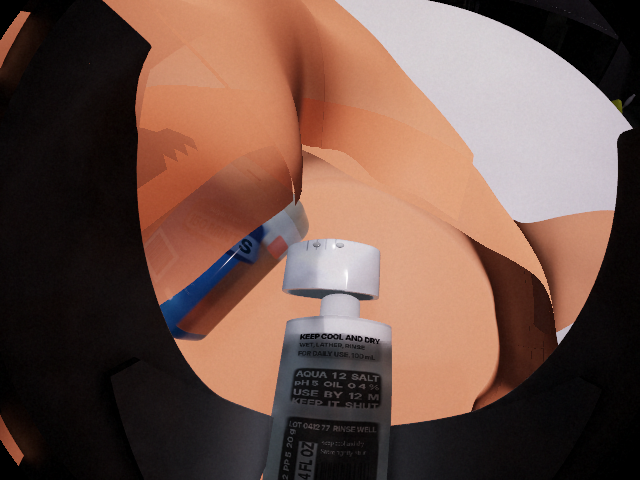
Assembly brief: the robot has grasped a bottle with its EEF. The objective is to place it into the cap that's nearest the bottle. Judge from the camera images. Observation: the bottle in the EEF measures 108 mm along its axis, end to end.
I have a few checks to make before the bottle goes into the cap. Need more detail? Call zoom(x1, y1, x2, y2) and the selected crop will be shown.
zoom(250, 260, 430, 440)
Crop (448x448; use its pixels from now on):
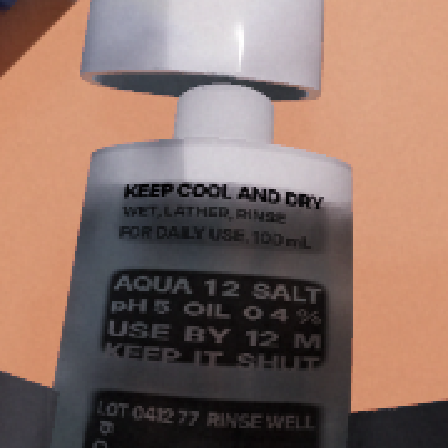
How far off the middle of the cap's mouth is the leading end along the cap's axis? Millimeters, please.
3.5 mm
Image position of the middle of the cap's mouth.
[198, 86]
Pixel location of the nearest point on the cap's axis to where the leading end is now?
[196, 105]
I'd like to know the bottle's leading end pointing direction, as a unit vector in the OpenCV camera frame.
[0.10, -0.77, 0.63]
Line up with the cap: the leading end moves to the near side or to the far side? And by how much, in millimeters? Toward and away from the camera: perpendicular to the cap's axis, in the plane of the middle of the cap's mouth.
Hard to tell from this view: somewhere between 1.0 mm to the near side and 10.0 mm to the far side. A closer look or another angle would help.
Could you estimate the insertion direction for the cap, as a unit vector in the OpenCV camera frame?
[0.10, -0.92, 0.38]
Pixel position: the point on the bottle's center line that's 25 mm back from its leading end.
[215, 238]
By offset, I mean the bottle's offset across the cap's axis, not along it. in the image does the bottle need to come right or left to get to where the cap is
left
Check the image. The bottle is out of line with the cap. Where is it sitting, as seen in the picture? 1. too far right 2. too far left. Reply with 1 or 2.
1
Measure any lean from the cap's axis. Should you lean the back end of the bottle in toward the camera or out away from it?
away
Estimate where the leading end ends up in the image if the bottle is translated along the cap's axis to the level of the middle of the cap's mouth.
[227, 87]
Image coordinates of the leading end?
[225, 106]
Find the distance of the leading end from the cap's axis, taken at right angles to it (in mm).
5.6
